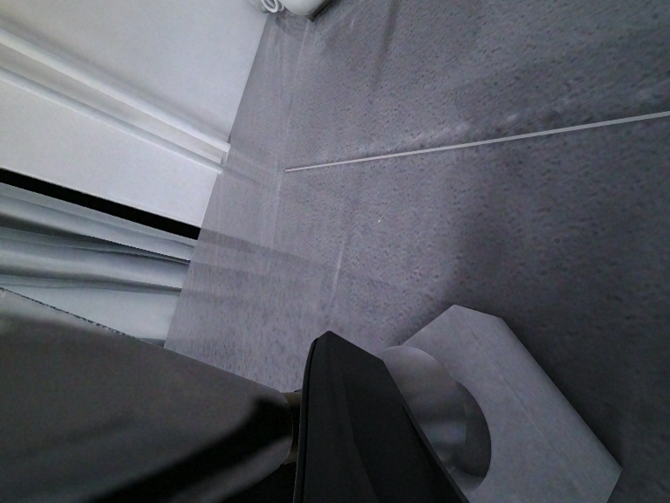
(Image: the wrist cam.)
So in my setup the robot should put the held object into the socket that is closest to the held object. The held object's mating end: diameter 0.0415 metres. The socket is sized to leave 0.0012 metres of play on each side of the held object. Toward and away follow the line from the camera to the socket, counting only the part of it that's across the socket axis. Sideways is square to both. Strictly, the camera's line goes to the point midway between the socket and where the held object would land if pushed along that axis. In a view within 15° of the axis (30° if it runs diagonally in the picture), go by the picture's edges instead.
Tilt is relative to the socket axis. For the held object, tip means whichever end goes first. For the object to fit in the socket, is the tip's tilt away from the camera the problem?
Yes

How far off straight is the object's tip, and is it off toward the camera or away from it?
5°, away from the camera

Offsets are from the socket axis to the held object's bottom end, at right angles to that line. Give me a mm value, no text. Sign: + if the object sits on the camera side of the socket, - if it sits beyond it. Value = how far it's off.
8

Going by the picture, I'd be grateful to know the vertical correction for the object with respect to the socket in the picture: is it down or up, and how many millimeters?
Down, 8 mm

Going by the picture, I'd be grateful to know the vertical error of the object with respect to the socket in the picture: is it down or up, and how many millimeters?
Up, 8 mm

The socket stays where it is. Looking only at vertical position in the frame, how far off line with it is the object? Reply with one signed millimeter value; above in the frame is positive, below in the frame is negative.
+8 mm
